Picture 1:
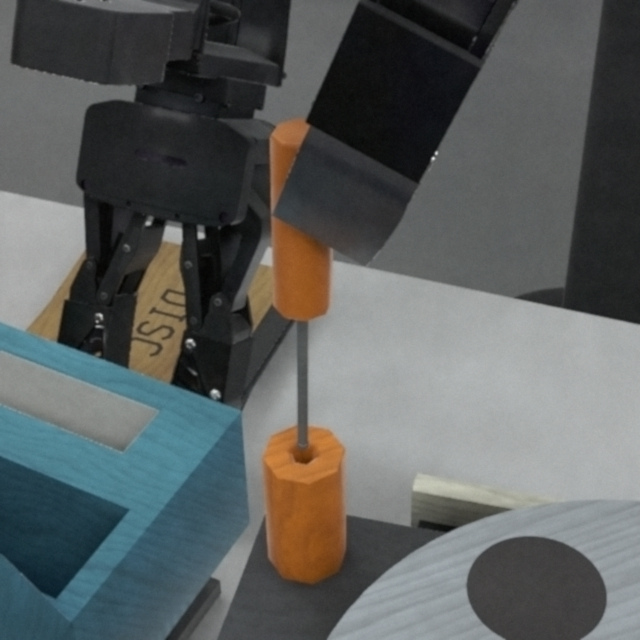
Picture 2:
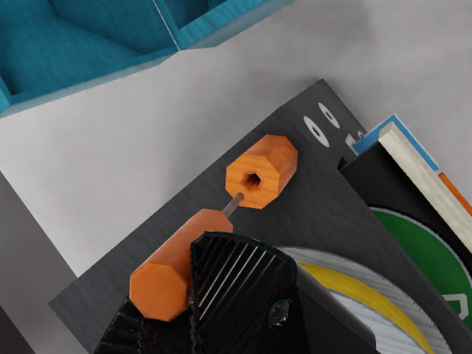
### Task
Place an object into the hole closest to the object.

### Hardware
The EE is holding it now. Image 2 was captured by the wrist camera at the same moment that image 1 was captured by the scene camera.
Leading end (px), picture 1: (302, 448)
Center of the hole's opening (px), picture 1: (303, 452)
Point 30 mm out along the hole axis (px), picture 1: (300, 375)
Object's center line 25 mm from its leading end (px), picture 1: (302, 377)
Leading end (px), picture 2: (240, 196)
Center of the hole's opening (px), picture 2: (252, 181)
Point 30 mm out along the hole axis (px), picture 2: (231, 203)
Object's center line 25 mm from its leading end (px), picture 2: (227, 212)
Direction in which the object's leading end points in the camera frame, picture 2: [0.20, -0.19, 0.96]
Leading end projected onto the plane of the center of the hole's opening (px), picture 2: (245, 191)
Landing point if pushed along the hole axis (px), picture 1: (303, 465)

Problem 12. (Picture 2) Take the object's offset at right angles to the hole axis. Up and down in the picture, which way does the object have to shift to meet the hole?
Up

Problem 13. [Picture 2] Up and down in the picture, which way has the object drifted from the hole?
Down

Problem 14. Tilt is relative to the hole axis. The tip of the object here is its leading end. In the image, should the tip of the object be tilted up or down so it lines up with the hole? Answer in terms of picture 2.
up

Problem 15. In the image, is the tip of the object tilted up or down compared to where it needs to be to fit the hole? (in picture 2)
down

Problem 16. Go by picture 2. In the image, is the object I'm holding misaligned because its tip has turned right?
No

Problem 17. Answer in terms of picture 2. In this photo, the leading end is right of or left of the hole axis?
Left

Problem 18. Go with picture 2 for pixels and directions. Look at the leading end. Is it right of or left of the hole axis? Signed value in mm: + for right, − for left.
-3
